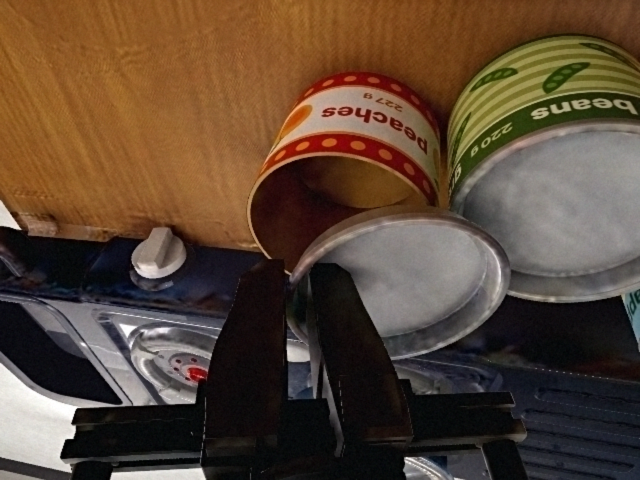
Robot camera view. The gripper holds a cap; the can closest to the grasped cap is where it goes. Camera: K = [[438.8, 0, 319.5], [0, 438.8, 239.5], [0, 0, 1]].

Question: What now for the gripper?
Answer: Swing the cap's back end 16 degrees left, pivoting on its leading end. Move the cap 18 mm left. Then guide it straight in.
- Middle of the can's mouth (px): [340, 232]
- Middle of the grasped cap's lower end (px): [390, 278]
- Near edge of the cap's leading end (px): [407, 203]
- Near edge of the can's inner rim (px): [348, 155]
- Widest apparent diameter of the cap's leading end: 198 px
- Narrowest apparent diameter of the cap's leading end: 125 px
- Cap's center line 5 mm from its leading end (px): [393, 291]
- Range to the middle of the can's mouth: 14.9 cm
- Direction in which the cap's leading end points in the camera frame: [-0.09, -0.70, 0.71]
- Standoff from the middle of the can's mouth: 16 mm
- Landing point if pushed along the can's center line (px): [394, 242]
